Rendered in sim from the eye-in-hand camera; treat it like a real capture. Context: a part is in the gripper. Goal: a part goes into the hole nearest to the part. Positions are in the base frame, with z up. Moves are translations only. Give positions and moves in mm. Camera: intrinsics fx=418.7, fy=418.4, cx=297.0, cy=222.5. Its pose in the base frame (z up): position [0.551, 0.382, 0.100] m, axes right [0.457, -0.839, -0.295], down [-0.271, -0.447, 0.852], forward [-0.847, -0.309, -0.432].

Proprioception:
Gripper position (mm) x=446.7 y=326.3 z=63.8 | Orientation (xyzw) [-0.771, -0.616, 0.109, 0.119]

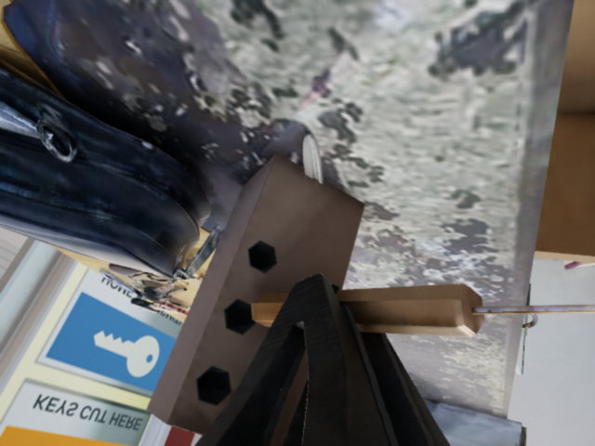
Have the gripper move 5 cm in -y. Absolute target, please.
x=446.7 y=276.3 z=63.8
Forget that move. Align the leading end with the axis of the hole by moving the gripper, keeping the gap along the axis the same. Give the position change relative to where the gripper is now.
x=0.0 y=3.7 z=3.2
